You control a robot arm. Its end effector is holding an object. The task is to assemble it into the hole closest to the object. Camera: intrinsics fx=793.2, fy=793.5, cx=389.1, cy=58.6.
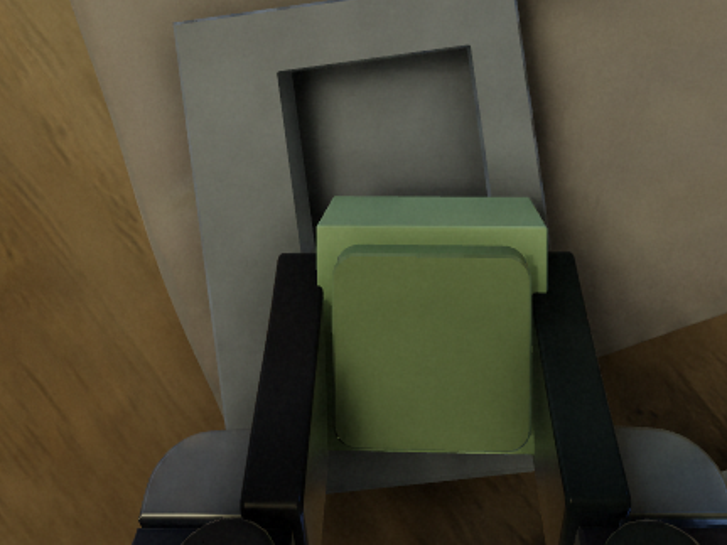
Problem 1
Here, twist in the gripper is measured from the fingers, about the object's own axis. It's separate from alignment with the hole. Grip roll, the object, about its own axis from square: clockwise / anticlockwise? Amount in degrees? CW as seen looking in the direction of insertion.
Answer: 1° clockwise

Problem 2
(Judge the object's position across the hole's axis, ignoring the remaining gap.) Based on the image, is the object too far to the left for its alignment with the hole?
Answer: No

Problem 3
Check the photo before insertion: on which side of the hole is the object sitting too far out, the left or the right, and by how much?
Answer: The right, 7.6 mm

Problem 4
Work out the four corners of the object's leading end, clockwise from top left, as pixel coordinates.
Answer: (333, 195), (530, 196), (529, 392), (334, 388)

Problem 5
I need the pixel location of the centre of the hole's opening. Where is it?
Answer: (386, 155)

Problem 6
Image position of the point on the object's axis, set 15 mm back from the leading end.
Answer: (431, 328)

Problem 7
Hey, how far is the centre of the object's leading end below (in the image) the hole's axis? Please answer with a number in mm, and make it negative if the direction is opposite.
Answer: 21.9

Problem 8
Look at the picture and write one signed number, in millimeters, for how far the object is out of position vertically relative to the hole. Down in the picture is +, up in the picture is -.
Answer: +21.9 mm

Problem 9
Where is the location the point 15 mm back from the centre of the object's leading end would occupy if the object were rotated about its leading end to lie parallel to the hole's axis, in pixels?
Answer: (431, 322)

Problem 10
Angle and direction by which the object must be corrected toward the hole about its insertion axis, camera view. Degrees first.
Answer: 8° counterclockwise

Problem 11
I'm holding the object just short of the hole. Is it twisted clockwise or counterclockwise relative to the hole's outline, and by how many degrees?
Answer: Clockwise, 8 degrees.

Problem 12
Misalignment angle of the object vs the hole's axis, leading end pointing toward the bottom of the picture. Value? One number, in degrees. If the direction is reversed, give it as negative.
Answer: -3

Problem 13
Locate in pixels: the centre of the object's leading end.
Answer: (431, 293)

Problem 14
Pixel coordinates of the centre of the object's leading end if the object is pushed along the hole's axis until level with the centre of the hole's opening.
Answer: (431, 286)
